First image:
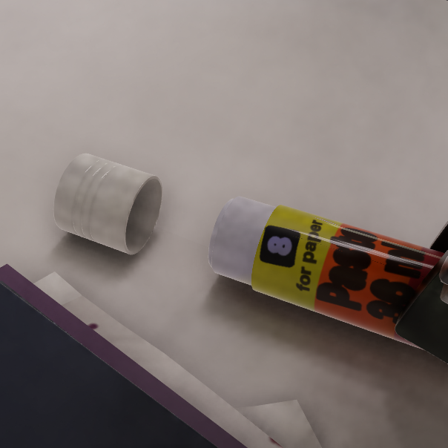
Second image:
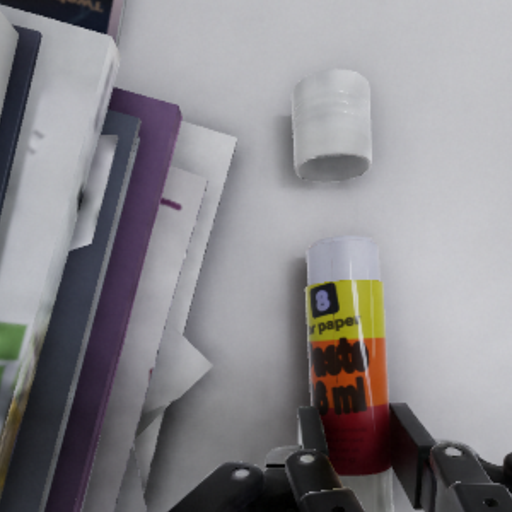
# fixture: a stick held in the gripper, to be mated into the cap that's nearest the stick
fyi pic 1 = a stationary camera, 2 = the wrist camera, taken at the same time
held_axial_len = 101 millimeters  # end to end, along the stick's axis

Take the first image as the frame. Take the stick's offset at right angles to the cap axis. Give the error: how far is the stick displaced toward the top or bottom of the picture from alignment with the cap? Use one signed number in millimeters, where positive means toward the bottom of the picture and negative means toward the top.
-3.1 mm
